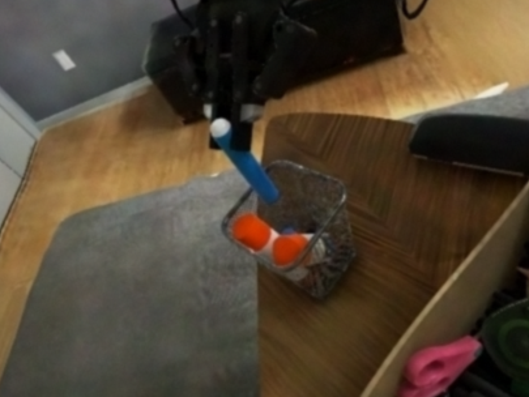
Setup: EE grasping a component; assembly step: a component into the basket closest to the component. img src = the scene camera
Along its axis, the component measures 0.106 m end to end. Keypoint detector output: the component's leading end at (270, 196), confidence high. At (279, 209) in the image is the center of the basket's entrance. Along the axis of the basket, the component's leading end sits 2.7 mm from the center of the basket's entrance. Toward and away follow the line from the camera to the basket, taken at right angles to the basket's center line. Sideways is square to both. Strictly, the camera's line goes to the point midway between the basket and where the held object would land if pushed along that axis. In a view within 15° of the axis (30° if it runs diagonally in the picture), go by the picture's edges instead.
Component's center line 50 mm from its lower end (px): (247, 164)
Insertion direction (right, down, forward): [0.47, 0.62, 0.64]
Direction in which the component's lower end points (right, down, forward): [0.48, 0.61, 0.63]
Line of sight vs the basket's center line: 40°
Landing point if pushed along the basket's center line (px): (271, 198)
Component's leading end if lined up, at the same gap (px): (278, 208)

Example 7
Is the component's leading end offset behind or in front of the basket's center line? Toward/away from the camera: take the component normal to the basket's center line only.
Behind

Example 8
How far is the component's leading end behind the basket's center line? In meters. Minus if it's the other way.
+0.017
